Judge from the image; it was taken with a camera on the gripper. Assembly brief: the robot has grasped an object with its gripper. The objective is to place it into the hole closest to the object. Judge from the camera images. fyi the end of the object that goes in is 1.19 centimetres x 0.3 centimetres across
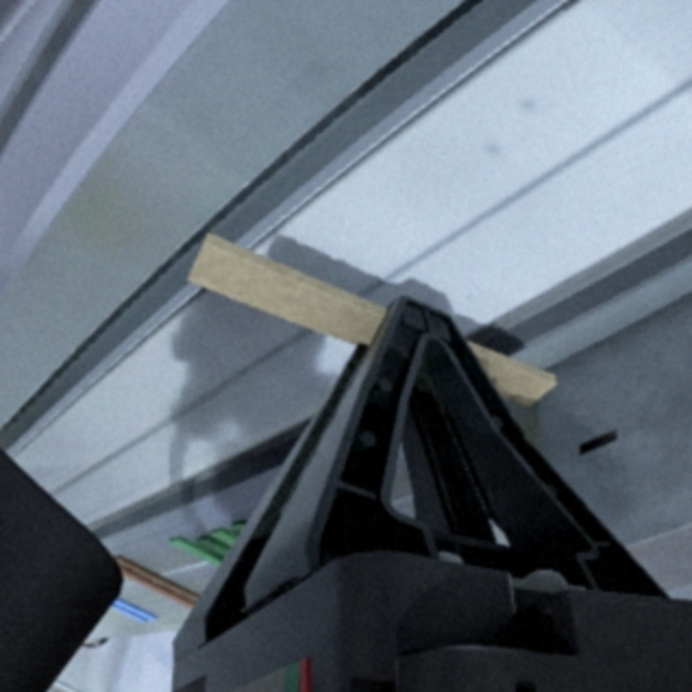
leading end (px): [543, 391]
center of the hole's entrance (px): [598, 442]
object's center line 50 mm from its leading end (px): [369, 327]
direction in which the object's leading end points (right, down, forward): [0.83, 0.38, 0.41]
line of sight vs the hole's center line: 44°
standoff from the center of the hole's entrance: 35.4 mm
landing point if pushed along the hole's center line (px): [617, 449]
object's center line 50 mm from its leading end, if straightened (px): [402, 279]
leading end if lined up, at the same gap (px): [523, 385]
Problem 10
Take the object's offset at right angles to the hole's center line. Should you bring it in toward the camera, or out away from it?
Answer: Out away from it
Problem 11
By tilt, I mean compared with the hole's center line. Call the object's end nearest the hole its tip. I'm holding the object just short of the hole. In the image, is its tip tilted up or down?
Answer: Up
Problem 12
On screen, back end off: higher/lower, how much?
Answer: Lower, 15°
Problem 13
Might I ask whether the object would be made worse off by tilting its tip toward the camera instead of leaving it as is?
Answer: Yes
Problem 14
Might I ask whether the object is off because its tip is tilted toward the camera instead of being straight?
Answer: Yes
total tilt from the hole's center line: 15°
